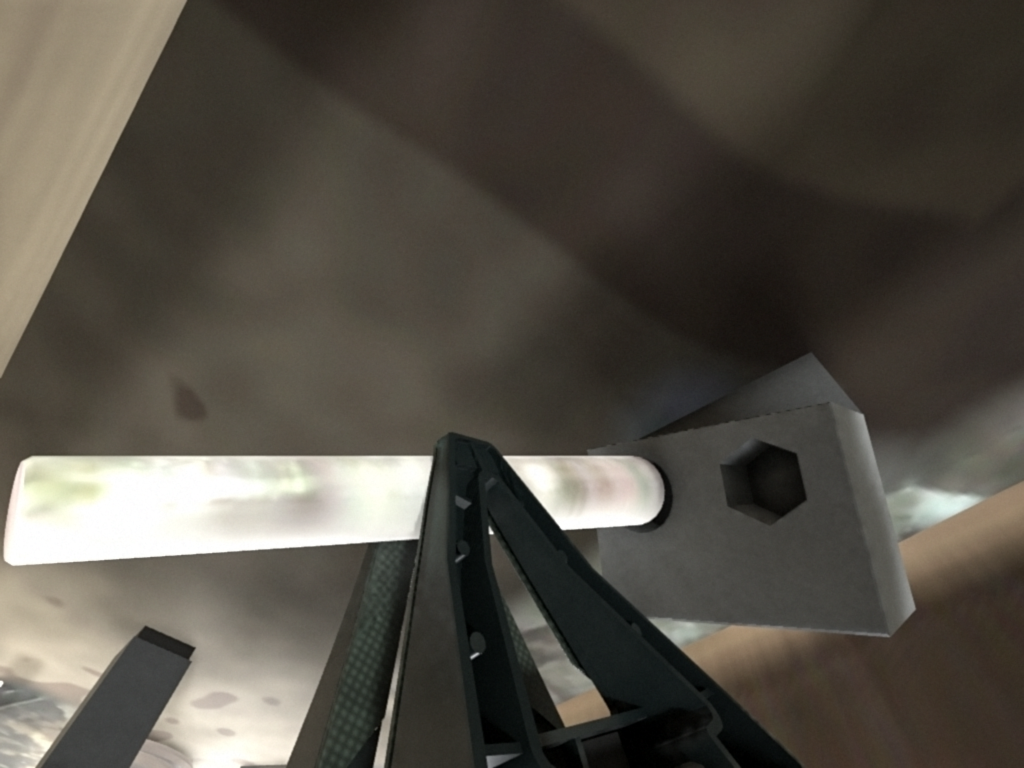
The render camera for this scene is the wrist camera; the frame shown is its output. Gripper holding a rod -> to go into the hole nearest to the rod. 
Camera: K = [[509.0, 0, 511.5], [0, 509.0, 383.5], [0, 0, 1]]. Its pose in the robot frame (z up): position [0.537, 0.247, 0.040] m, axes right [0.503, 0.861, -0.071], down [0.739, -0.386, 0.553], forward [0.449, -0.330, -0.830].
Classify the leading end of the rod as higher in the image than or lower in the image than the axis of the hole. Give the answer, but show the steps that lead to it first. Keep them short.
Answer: Leading end at (633, 490), hole at (638, 494)
Gap along the axis ≈ 2.5 mm
Pushed straight in, it lands at (637, 489)
Its miss has a component of 4.5 px toward the top of the picture
Scale that way ≈ 2.88 px/mm
Offset = 4.5 / 2.88 = 1.6 mm
So: Higher

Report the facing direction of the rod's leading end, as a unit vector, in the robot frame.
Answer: [0.77, 0.27, -0.58]

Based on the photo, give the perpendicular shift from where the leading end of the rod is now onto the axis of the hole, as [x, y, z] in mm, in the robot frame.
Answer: [1.0, -0.2, 1.2]

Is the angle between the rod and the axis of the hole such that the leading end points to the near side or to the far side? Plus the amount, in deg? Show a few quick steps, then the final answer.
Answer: If it were straight, the rod would be seen about 32° from end-on
It's seen about 28° from end-on
Its rear end leans 32 - 28 = 4° to the near side, so its leading end points to the far side
So: 4 degrees to the far side

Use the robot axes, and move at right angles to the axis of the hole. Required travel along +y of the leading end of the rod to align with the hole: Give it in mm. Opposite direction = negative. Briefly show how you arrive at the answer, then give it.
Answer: Move toward the bottom of the picture ≈ 1.6 mm, along [0.64, -0.28, 0.72]
Move to the far side ≈ -0.2 mm, along [0.08, -0.90, -0.43]
y: 1.6 × -0.28 + -0.2 × -0.9 = -0.3 mm
So: -0.3

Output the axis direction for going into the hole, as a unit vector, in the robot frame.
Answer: [0.77, 0.33, -0.55]
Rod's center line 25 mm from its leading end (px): (595, 491)
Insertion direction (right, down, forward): [0.71, 0.13, 0.69]
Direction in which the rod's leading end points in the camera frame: [0.66, 0.14, 0.74]
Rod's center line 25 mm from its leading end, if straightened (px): (591, 490)
